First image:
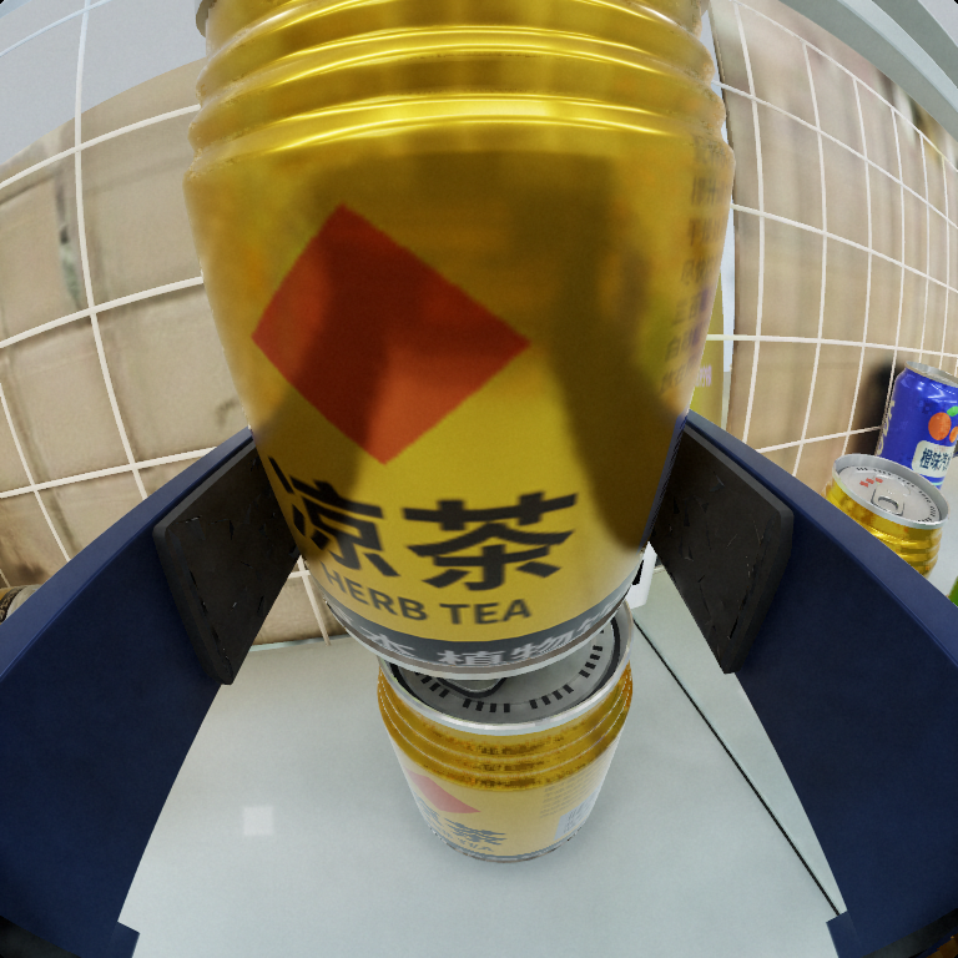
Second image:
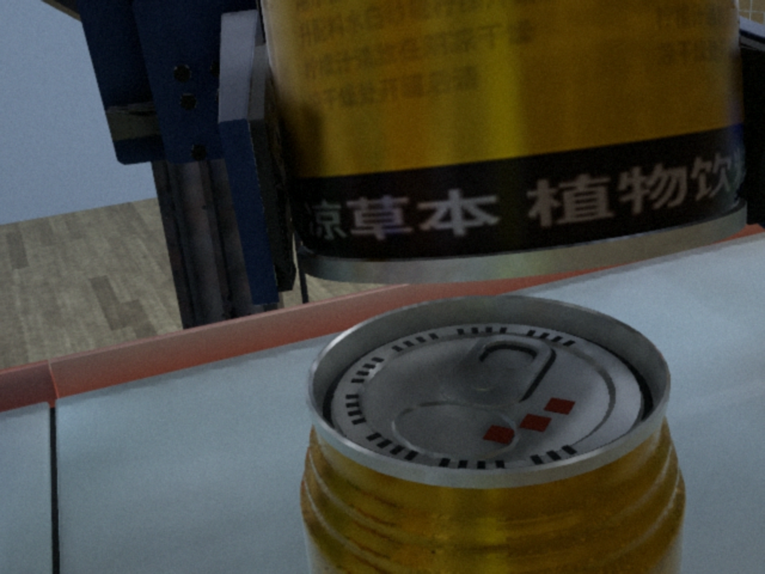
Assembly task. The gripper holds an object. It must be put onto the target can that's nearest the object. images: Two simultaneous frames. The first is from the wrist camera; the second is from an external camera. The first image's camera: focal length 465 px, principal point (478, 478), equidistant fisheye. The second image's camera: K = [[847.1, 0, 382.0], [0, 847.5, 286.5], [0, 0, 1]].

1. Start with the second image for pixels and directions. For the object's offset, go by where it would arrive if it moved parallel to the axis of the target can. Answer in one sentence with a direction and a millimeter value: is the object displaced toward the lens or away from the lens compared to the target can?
It is displaced 1.4 mm toward the lens.

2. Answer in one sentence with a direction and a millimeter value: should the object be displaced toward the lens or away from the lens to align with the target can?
It should be displaced 1.4 mm away from the lens.

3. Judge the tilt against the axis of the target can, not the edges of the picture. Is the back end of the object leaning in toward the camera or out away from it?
away

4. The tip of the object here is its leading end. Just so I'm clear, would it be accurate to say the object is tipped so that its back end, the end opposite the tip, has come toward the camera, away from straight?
No

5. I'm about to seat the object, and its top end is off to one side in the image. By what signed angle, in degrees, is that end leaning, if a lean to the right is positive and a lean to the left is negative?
-4°

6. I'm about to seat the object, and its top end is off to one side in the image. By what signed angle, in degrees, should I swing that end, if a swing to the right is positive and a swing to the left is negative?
4°
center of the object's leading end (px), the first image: (474, 529)
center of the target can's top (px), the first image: (503, 617)
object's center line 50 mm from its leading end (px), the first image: (463, 278)
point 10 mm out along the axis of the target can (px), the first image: (502, 584)
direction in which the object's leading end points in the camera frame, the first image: [0.03, 0.75, 0.66]
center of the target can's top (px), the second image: (482, 365)
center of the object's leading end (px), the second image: (514, 239)
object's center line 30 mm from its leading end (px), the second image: (494, 35)
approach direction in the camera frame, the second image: [0.08, 0.92, 0.39]
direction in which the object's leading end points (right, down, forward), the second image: [0.12, 0.98, 0.17]
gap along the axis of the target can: 22.5 mm
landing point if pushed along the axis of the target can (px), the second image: (517, 369)
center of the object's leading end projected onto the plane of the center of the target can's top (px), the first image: (480, 610)
